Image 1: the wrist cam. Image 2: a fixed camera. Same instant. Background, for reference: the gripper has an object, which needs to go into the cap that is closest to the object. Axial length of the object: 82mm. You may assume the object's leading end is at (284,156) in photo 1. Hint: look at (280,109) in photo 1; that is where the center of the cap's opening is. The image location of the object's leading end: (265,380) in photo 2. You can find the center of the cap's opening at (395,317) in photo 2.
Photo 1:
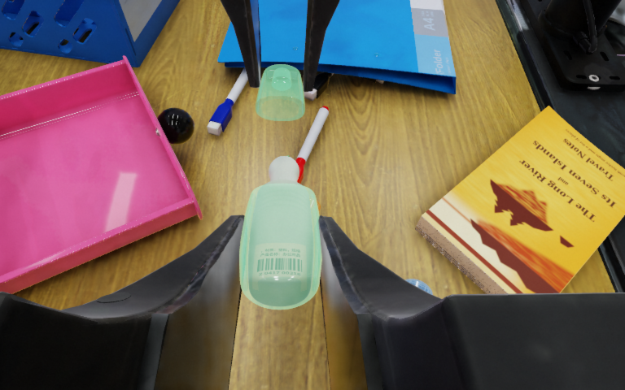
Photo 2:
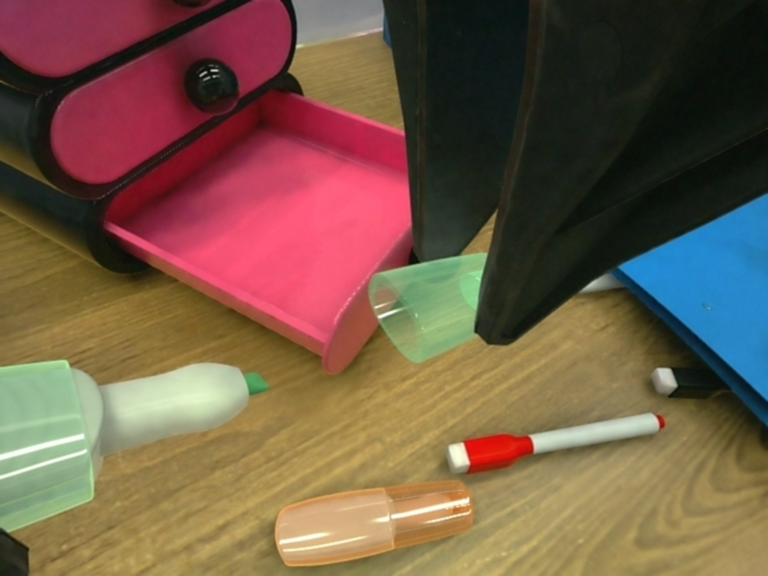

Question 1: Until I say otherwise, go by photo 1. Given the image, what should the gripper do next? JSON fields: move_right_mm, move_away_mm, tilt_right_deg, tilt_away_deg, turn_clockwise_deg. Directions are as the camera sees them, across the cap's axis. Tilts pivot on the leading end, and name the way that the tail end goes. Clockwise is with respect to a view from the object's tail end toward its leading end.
{"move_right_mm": -3.2, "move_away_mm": -3.0, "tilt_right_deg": 0, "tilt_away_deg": 10, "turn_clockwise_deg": 0}
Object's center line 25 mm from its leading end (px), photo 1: (283,186)
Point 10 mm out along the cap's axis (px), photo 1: (279,120)
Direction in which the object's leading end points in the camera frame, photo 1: [-0.04, -0.57, 0.82]
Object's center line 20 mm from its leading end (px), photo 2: (164,405)
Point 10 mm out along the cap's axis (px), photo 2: (359,328)
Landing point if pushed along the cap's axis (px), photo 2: (398,334)
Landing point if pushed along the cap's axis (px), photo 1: (286,114)

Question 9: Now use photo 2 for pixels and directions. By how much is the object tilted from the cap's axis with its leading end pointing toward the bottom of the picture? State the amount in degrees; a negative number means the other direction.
5

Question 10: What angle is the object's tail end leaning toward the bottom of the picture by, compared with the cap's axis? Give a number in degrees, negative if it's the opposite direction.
-5

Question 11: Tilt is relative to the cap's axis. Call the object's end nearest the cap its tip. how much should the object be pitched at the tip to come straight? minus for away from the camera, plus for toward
+9°
